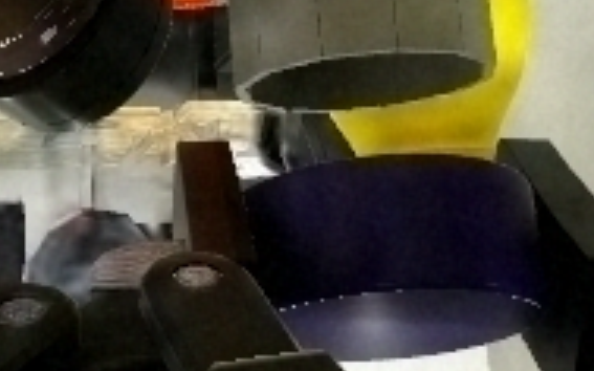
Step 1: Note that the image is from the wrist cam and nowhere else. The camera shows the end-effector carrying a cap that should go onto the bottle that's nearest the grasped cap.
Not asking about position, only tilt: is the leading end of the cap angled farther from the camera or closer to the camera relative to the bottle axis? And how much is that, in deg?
Farther, 12 degrees
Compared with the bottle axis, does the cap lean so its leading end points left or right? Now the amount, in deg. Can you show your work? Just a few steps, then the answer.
Leading end at [374, 205]
10 mm back along its center line: [381, 277]
If it were straight, that would be at [381, 280]
The difference has a component of 0.0 px left
At about 7.7 px/mm, that's 0.0 / 7.7 = 0.0 mm
Its back end leans asin(0.0 / 10) = 0° that way
Final answer: 0 degrees
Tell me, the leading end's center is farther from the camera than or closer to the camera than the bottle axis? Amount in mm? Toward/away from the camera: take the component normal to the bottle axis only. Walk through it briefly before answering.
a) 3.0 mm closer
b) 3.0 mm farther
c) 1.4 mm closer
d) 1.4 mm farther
Leading end at [374, 205], bottle at [363, 84]
Gap along the axis ≈ 16.1 mm
Pushed straight on, it lands at [362, 89]
Its miss has a component of 4.7 px farther from the camera
Scale that way ≈ 1.59 px/mm
Offset = 4.7 / 1.59 = 3.0 mm
Final answer: b
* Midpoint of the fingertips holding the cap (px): [356, 199]
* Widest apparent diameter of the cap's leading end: 308 px
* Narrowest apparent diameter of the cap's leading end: 99 px
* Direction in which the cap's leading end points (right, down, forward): [-0.02, -0.91, 0.42]
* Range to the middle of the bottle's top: 16.2 cm
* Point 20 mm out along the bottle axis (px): [378, 232]
